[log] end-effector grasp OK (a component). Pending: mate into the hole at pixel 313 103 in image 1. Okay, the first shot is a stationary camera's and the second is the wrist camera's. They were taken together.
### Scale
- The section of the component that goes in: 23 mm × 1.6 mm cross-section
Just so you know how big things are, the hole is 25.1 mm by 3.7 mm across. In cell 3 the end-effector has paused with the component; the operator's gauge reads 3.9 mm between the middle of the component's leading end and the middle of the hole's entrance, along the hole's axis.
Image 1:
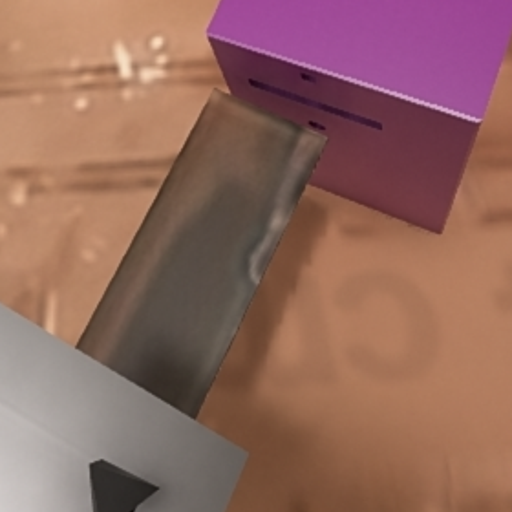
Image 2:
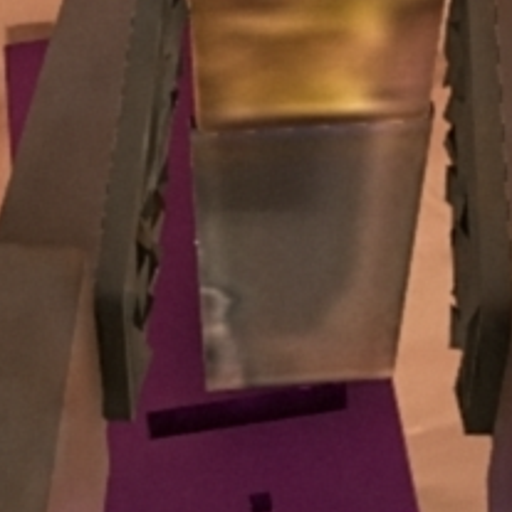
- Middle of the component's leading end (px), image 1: (269, 112)
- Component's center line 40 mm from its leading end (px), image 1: (168, 313)
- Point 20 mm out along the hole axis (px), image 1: (271, 204)
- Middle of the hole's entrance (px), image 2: (247, 410)
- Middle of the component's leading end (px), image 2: (299, 378)
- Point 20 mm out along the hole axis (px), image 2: (236, 341)
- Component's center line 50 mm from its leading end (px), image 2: (309, 179)
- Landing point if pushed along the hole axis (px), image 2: (301, 391)
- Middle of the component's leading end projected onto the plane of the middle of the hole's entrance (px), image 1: (277, 94)
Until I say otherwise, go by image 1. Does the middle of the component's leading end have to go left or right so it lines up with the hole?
Right
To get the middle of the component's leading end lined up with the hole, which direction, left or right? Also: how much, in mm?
Right, 6.5 mm
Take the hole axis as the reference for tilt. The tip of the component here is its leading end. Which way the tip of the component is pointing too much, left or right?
It points too much to the right.
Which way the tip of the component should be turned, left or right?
It should be turned to the left.
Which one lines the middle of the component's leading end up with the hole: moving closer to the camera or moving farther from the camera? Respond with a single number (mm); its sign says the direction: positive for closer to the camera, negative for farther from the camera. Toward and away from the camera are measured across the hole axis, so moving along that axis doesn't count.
2.9
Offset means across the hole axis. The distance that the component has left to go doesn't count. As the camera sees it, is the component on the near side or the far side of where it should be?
the far side
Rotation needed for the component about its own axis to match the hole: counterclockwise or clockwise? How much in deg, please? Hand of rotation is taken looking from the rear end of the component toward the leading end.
Counterclockwise, 4°
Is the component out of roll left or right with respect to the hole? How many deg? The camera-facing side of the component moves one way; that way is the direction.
Right, 4°
